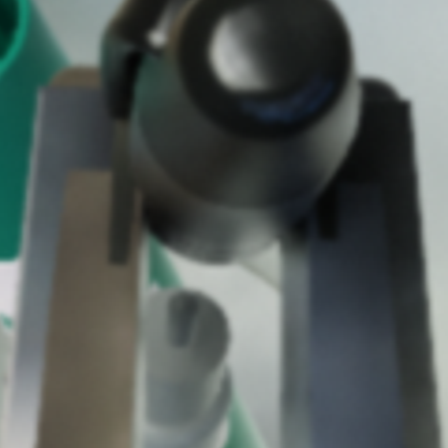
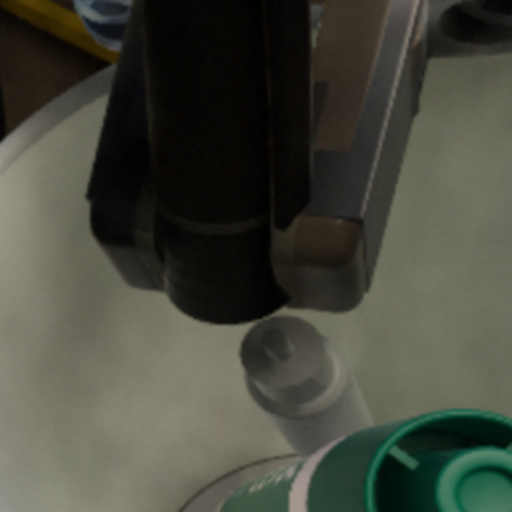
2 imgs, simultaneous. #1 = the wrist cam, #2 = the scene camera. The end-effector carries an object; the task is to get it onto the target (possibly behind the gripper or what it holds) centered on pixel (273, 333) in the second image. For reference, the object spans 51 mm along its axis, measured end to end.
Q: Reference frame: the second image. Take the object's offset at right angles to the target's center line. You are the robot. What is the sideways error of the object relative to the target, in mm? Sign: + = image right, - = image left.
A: -3.2 mm
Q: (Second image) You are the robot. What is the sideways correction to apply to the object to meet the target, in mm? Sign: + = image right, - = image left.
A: +3.2 mm
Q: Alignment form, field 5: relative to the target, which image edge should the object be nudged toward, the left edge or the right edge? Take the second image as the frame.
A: Right edge
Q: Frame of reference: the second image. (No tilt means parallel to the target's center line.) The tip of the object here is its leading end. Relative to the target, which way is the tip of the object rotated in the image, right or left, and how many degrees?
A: Left, 4 degrees
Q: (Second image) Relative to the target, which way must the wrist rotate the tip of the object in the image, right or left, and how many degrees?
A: Right, 4 degrees
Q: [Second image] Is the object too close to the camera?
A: Yes.
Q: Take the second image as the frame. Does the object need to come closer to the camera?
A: No.
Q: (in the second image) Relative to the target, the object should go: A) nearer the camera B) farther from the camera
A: B
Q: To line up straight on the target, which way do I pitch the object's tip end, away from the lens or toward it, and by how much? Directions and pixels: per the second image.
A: Away from the lens, 6°
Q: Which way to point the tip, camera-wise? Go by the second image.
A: Away from the camera.
